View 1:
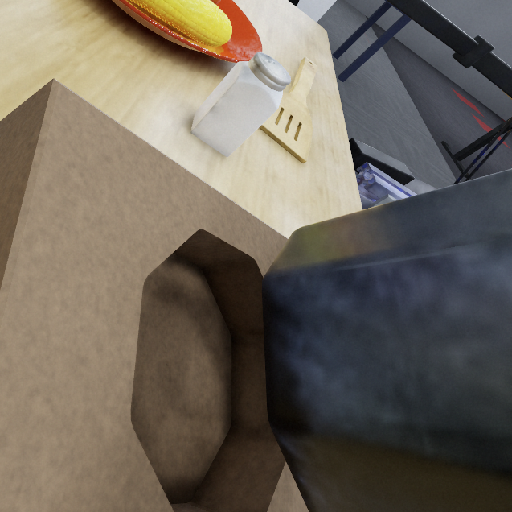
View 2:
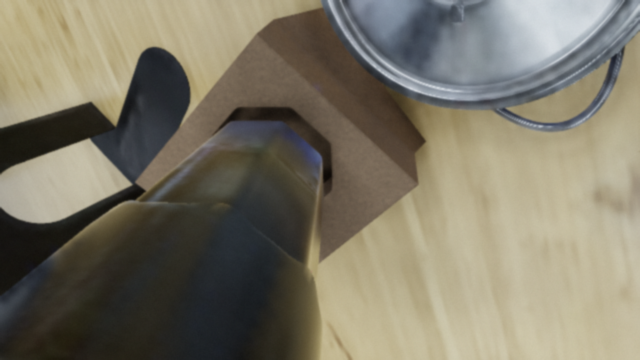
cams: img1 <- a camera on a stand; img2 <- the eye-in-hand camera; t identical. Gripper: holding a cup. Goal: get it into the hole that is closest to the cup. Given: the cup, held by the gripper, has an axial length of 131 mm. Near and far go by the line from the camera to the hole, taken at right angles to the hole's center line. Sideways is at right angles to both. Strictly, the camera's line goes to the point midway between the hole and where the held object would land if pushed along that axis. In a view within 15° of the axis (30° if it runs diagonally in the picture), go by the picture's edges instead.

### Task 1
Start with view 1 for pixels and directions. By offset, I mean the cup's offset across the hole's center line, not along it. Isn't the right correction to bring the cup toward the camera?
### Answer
Yes
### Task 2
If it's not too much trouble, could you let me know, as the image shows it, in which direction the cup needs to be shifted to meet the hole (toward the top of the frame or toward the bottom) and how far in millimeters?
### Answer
Toward the bottom of the frame, 1 mm
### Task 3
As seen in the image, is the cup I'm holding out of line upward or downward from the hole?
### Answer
upward
